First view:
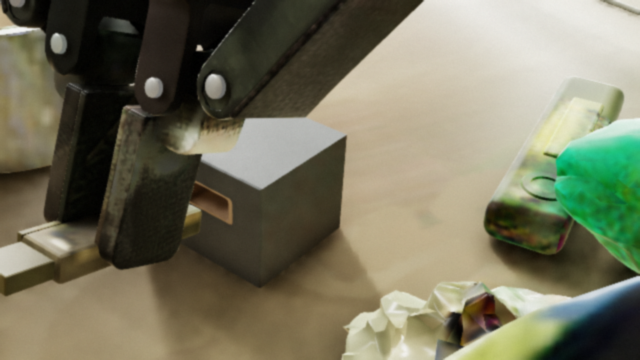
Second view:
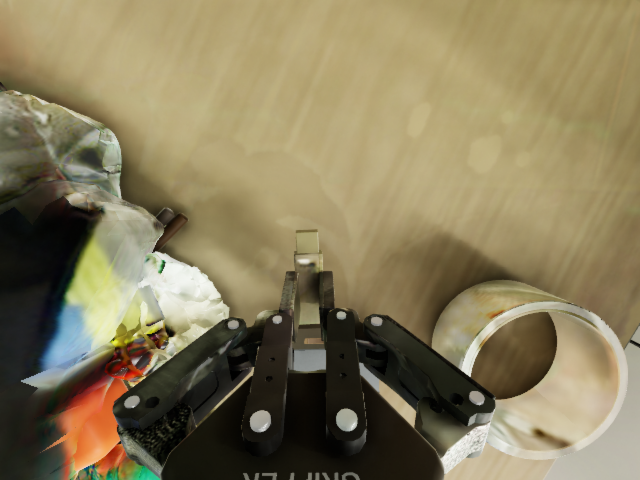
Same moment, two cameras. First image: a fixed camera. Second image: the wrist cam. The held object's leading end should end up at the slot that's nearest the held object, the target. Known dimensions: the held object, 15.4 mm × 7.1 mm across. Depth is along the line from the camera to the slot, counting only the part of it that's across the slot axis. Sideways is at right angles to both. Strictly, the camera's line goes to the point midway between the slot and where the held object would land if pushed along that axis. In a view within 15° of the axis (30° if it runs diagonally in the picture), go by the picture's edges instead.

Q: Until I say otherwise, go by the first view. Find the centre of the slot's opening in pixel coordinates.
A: [207, 199]

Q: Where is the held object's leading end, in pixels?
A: [181, 210]

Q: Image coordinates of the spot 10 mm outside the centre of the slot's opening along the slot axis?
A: [181, 215]

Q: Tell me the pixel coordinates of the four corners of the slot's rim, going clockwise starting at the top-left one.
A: [186, 178], [228, 199], [228, 221], [187, 200]

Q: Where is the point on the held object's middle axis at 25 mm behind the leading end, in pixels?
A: [105, 235]

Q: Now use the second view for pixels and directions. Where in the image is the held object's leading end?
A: [311, 321]

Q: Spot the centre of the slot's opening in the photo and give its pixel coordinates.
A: [319, 340]

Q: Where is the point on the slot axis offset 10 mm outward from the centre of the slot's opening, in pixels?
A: [319, 324]

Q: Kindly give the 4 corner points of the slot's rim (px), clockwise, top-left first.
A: [307, 338], [332, 338], [333, 342], [306, 343]

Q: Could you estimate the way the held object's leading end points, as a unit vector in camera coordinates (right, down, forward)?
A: [0.03, 0.94, 0.33]

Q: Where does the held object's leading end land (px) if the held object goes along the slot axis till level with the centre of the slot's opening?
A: [312, 344]

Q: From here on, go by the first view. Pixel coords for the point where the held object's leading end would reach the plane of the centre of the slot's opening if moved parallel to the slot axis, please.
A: [218, 188]

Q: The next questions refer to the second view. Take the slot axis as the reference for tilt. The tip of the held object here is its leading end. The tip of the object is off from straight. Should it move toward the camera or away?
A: toward

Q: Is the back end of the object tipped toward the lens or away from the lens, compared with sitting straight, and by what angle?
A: Toward the lens, 13°

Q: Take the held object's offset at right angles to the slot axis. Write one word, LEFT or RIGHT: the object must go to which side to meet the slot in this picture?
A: RIGHT

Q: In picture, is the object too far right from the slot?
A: No

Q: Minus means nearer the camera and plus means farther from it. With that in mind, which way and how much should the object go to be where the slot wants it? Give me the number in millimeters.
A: +5.7 mm

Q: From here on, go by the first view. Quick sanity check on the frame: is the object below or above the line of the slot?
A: Above
